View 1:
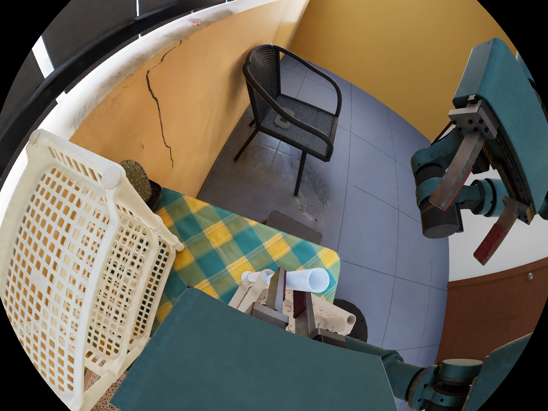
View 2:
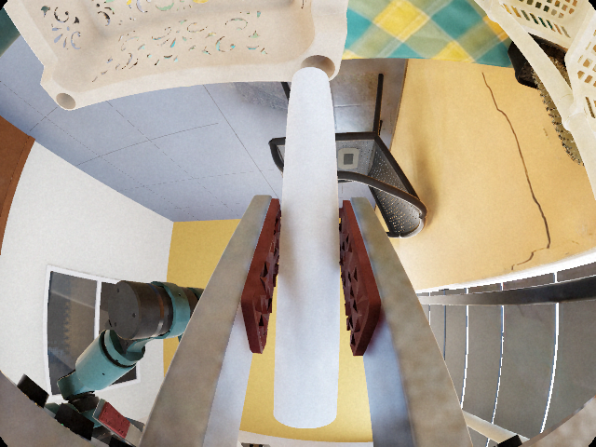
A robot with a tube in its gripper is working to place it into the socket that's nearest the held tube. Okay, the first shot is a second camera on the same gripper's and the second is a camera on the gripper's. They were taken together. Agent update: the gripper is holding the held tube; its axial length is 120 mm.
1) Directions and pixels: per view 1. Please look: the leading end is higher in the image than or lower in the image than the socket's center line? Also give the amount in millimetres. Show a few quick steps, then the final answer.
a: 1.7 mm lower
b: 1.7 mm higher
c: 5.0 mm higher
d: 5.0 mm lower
Leading end at (272, 280), socket at (268, 276)
Gap along the axis ≈ 13.6 mm
Pushed straight in, it lands at (269, 280)
Its miss has a component of 3.7 px toward the bottom of the picture
Scale that way ≈ 0.74 px/mm
Offset = 3.7 / 0.74 = 5.0 mm
Final answer: d
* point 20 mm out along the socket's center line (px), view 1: (272, 276)
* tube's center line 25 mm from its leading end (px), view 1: (278, 280)
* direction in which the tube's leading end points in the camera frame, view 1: [-0.28, 0.34, 0.90]
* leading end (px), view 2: (310, 80)
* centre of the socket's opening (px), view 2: (317, 68)
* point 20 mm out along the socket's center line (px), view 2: (318, 96)
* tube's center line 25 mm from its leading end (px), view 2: (310, 124)
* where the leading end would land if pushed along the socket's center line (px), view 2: (310, 62)
